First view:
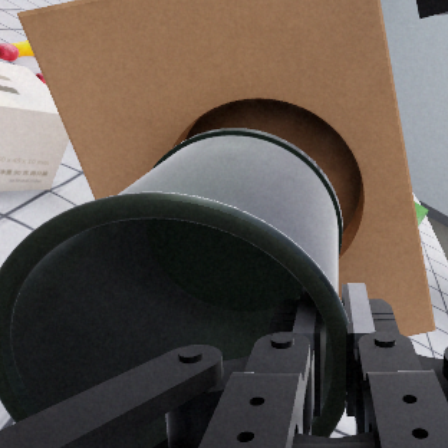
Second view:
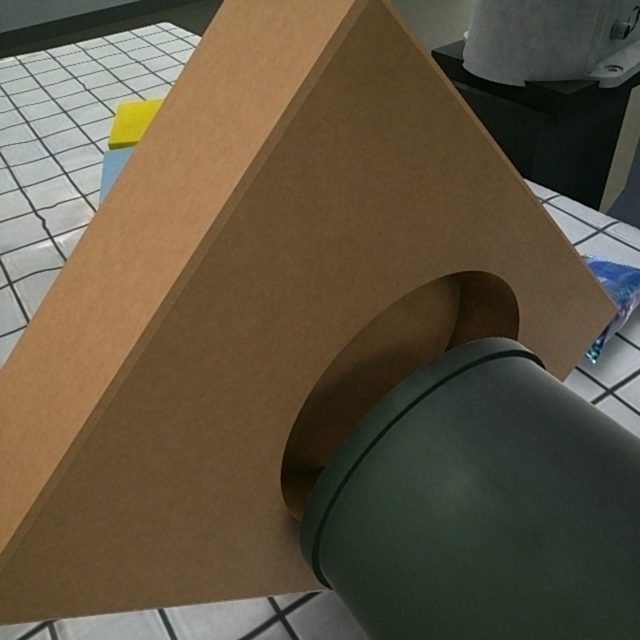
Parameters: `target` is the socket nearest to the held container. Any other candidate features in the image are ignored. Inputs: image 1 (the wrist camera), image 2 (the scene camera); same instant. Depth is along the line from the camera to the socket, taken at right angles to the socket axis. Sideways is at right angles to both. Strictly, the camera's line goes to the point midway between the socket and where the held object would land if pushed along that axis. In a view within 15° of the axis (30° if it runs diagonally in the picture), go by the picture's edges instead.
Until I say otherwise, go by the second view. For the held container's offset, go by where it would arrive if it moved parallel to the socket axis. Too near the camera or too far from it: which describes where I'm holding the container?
Too far from it.
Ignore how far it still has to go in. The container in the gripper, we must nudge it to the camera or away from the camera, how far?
To the camera, 8.8 mm.
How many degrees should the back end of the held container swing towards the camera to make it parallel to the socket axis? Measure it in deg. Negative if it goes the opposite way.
0
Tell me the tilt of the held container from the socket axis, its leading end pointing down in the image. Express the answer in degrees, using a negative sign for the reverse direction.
-1
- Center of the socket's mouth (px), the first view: (265, 199)
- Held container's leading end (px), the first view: (243, 227)
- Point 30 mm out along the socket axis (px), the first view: (256, 225)
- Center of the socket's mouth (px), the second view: (411, 409)
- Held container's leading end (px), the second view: (425, 463)
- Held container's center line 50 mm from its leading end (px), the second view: (576, 614)
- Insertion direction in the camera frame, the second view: [-0.58, -0.51, 0.64]
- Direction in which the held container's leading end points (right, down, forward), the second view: [-0.56, -0.52, 0.64]
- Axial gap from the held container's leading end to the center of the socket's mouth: 9.7 mm
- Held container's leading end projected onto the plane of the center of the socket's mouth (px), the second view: (402, 441)
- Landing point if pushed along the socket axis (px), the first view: (246, 218)
